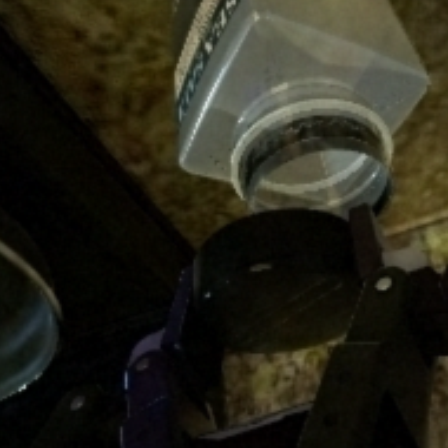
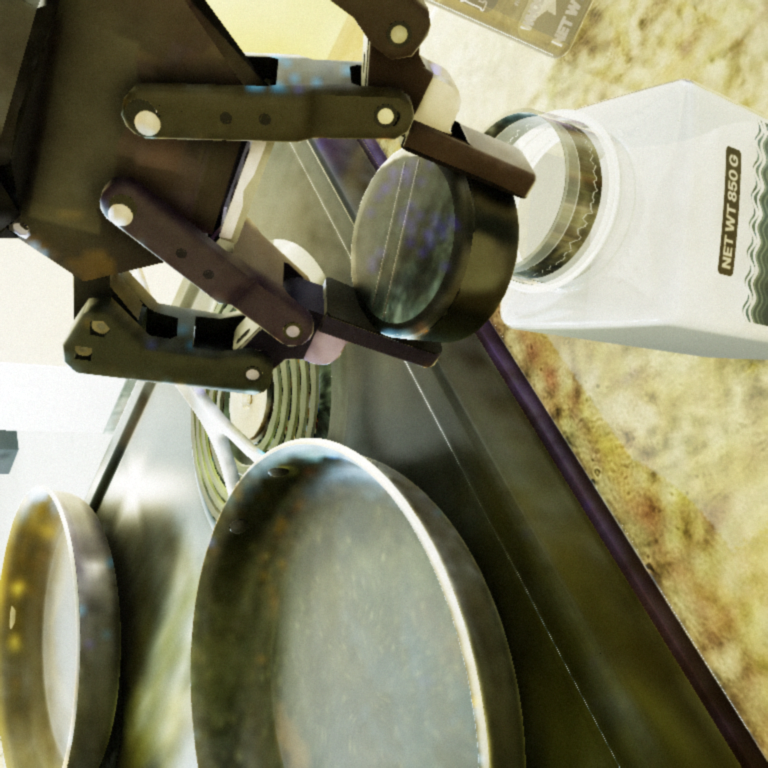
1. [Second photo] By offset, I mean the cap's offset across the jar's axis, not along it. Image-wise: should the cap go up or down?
Up
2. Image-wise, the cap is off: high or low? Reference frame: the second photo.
Low
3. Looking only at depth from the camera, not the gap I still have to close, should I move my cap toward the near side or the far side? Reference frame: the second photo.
Toward the near side.
